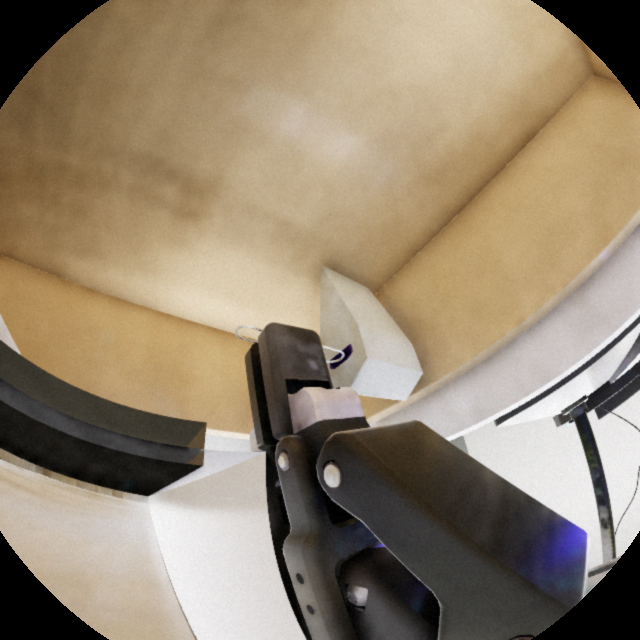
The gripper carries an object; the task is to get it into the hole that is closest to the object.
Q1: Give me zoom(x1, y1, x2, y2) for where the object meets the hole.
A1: zoom(310, 310, 410, 410)
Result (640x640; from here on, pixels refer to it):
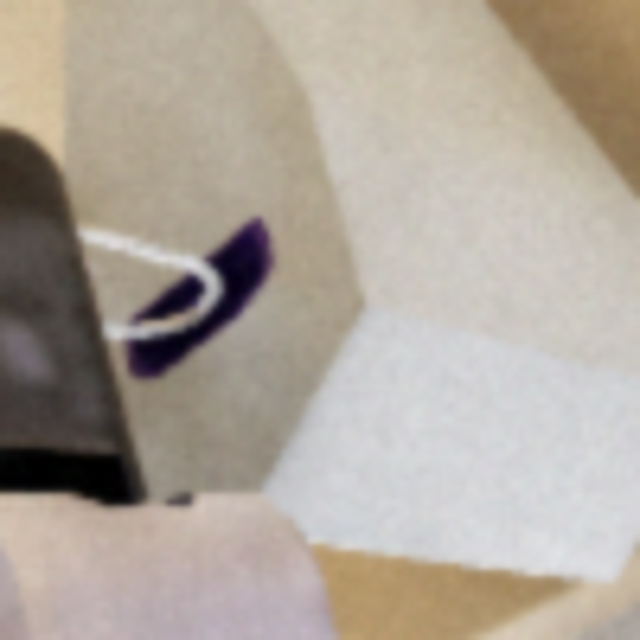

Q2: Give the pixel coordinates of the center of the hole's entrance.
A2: (196, 307)

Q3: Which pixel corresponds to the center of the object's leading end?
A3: (204, 313)

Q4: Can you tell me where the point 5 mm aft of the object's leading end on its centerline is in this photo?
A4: (146, 296)

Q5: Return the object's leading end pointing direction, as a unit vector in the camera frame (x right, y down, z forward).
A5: [0.81, 0.30, 0.51]

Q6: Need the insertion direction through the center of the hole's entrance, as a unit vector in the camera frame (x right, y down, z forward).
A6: [0.81, 0.29, 0.51]

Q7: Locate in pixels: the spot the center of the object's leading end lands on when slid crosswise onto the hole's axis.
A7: (167, 299)

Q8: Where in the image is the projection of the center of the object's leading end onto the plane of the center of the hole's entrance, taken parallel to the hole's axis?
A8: (234, 321)

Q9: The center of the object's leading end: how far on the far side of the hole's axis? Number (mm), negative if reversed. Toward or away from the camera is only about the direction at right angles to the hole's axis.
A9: -4.5

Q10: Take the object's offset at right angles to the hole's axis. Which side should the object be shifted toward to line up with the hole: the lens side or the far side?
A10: the far side
